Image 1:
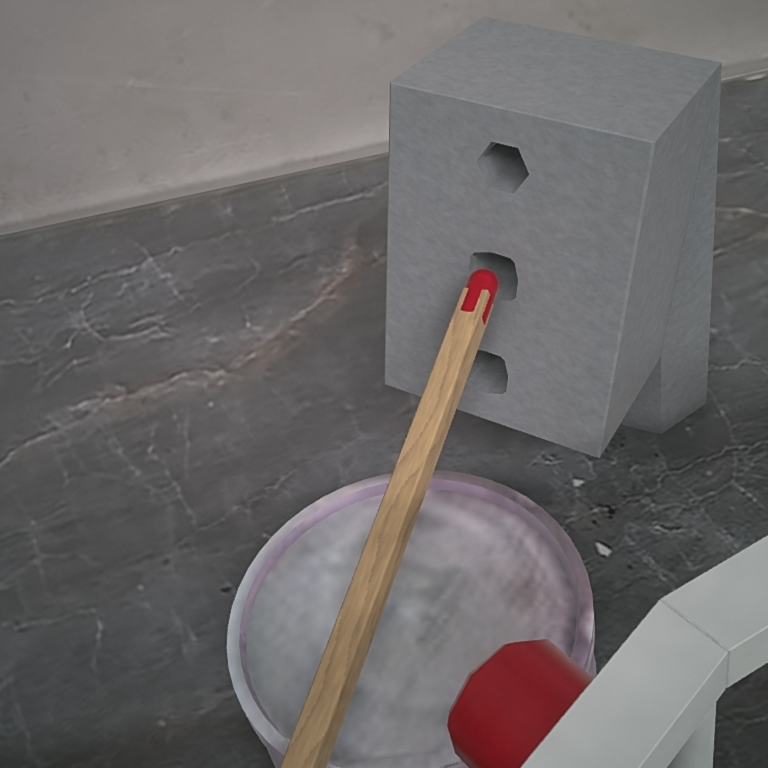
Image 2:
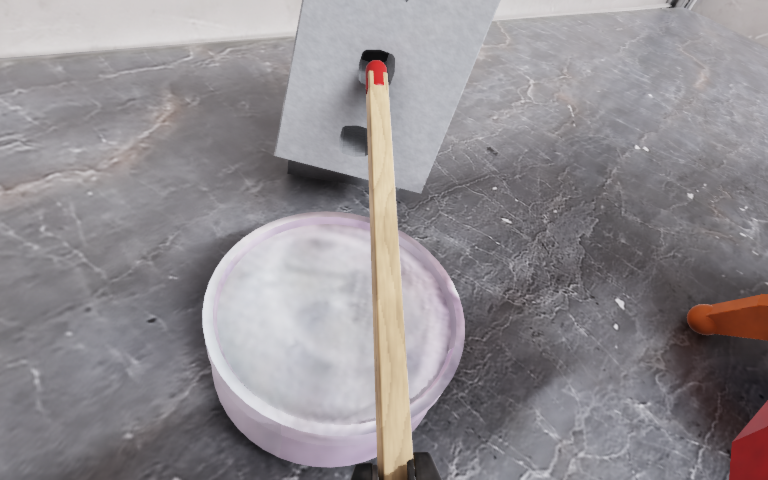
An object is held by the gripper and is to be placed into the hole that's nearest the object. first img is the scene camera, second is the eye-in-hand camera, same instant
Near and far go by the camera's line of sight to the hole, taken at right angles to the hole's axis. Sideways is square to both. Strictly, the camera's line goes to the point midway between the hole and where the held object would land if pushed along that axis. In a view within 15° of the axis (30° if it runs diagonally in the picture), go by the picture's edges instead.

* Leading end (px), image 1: (487, 272)
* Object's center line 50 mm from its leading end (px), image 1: (418, 457)
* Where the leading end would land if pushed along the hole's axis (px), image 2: (375, 63)

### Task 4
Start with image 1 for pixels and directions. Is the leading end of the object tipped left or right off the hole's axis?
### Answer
Left

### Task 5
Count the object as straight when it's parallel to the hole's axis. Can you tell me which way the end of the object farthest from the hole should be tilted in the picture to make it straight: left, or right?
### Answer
Left
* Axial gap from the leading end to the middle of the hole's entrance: 1.5 mm
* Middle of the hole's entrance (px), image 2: (376, 68)

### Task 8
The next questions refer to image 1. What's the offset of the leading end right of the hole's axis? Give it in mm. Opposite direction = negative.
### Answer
-1.7

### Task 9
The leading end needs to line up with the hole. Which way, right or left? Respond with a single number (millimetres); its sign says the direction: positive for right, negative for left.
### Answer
1.7
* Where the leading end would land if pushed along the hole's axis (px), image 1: (490, 269)
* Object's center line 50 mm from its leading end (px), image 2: (381, 183)

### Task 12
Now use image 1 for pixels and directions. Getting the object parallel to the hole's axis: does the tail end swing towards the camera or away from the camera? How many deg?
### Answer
Towards, 16 deg
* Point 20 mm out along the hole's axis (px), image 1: (455, 318)
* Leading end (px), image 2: (375, 64)
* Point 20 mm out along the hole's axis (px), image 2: (378, 87)
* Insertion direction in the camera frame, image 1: [0.48, -0.52, 0.70]
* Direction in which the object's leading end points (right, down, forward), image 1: [0.33, -0.83, 0.45]
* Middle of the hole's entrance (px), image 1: (493, 276)

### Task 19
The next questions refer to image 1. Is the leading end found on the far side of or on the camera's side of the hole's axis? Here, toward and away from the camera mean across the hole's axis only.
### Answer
Camera's side

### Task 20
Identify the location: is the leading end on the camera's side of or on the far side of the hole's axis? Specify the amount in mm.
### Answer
Camera's side, 1.0 mm

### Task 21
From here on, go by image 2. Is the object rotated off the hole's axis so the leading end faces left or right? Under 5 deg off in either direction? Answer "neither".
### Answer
neither
